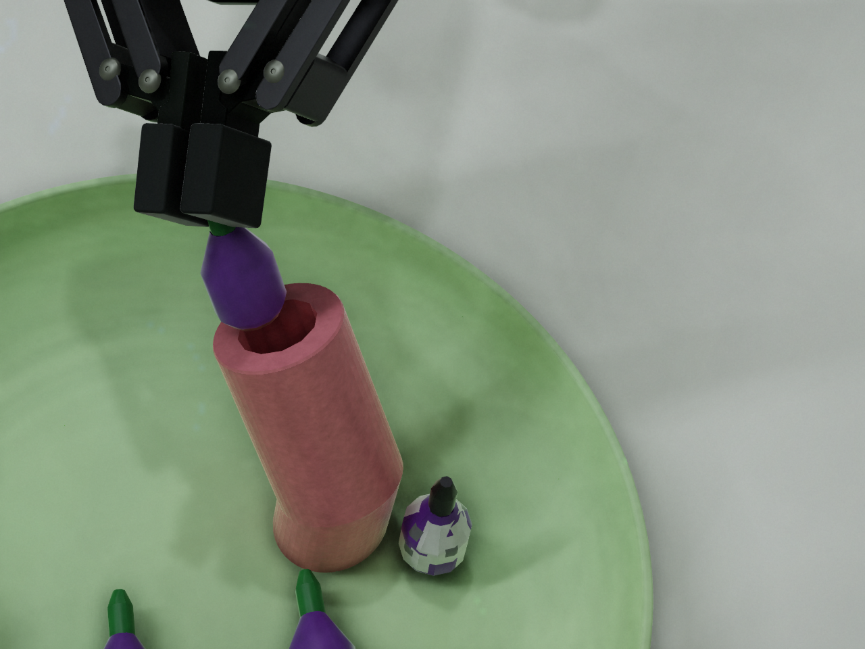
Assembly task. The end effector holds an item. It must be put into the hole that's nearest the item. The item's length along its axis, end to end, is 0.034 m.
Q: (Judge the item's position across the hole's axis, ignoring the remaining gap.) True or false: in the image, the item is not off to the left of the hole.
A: False
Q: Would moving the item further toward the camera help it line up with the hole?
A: Yes
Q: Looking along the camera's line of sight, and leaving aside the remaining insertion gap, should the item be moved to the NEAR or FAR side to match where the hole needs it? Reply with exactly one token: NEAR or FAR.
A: NEAR
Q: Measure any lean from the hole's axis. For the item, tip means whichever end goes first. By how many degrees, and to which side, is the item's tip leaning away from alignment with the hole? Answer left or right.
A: 2.1 degrees, left
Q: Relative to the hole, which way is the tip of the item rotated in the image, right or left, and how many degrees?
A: Left, 2.1 degrees
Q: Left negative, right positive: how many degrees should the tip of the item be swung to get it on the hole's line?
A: 2.1°
